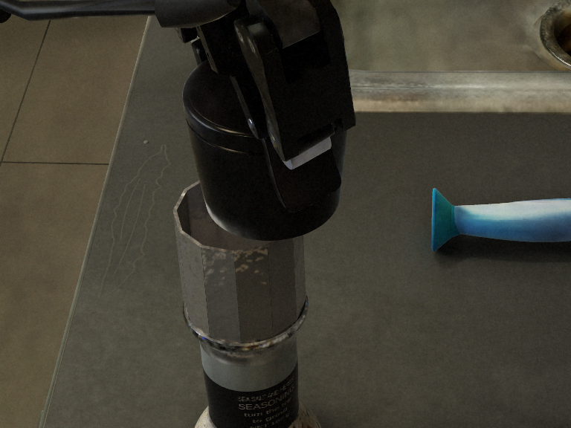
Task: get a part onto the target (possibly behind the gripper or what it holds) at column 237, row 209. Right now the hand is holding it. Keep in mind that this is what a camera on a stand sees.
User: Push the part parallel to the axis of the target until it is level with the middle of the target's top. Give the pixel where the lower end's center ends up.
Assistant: (274, 223)

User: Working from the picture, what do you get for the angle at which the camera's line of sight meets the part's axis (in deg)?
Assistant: 50.4

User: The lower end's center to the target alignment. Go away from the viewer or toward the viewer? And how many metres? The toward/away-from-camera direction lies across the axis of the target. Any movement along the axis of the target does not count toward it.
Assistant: 0.010 m away

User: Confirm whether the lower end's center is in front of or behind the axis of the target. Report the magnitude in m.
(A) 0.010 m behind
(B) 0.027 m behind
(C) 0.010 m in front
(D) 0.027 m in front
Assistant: C

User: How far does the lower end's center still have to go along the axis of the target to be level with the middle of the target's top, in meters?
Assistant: 0.012 m

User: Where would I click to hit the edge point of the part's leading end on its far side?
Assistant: (269, 157)

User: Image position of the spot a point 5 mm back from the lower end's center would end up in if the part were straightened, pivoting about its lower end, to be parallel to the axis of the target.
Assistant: (272, 188)

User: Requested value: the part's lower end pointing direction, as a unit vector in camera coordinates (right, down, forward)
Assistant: [0.04, 0.76, 0.64]

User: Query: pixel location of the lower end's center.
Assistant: (272, 199)
